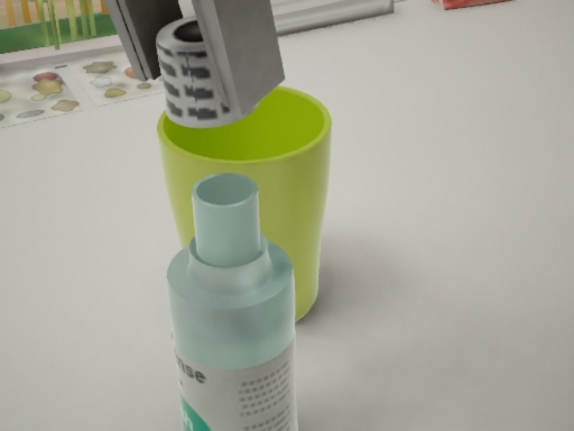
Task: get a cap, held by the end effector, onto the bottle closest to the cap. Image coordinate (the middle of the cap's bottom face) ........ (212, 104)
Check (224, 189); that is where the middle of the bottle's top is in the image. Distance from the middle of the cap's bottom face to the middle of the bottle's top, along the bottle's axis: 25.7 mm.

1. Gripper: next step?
Tilt the cap's rear end 5° right, pivoting on its lower end. Move the cap 1.9 mm right and 6.0 mm toward the camera. Then slide it straight on.
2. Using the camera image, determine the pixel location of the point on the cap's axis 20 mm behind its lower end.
(202, 41)
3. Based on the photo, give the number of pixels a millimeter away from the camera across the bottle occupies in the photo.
1.7
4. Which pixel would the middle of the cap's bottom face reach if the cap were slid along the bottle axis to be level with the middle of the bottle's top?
(217, 180)
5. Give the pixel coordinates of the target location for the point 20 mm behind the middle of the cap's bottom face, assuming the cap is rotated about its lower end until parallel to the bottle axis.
(208, 39)
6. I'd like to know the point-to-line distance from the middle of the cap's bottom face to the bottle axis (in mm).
6.3 mm
